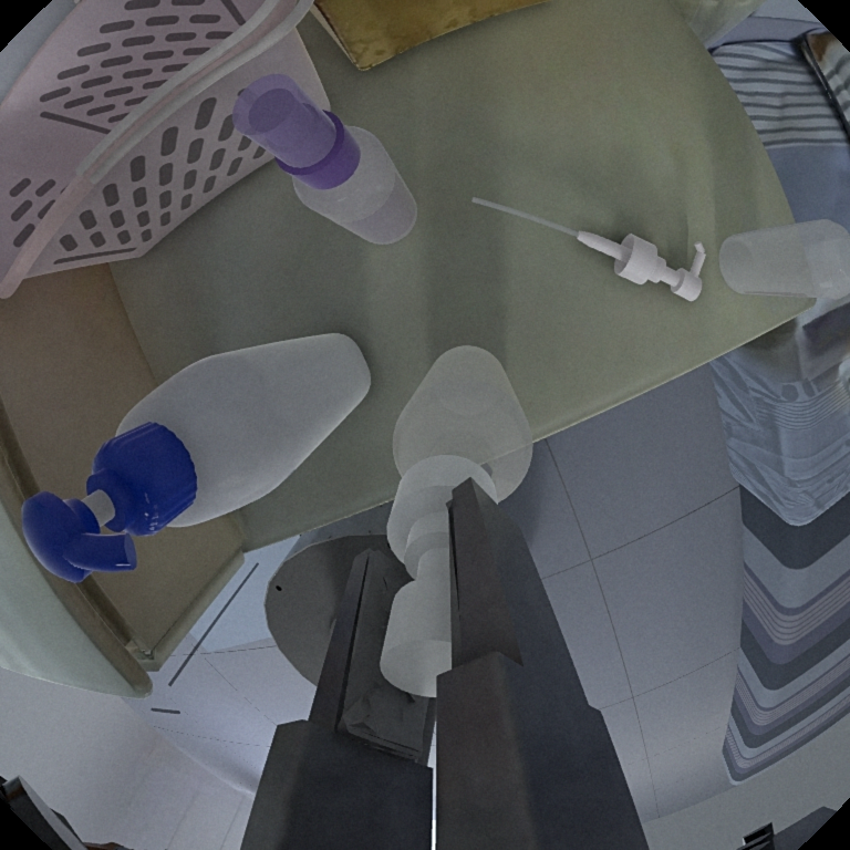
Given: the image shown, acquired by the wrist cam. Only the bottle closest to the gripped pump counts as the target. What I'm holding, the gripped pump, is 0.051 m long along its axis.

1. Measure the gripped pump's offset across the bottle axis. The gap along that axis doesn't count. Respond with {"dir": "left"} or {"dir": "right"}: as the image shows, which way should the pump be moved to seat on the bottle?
{"dir": "right"}

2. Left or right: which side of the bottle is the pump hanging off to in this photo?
left

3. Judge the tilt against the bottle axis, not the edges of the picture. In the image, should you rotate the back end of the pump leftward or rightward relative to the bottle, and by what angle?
Leftward, 3.3°

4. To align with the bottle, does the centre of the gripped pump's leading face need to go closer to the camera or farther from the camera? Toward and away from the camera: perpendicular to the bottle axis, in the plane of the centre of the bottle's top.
Closer

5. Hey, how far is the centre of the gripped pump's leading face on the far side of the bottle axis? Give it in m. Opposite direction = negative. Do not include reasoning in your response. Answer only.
0.0018

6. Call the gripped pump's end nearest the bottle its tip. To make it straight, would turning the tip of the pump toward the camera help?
No

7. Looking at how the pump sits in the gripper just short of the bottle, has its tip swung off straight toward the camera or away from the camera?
Its tip has swung 3.9° toward the camera.
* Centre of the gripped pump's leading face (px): [446, 499]
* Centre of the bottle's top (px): [461, 464]
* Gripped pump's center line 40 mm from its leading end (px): [441, 625]
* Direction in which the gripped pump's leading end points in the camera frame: [0.07, -0.37, 0.93]
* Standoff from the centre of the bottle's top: 0.0184 m
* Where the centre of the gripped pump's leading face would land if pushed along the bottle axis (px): [450, 469]
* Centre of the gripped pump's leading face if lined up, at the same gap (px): [458, 494]
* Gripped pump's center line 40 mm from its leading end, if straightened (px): [428, 613]
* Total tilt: 5.1 degrees
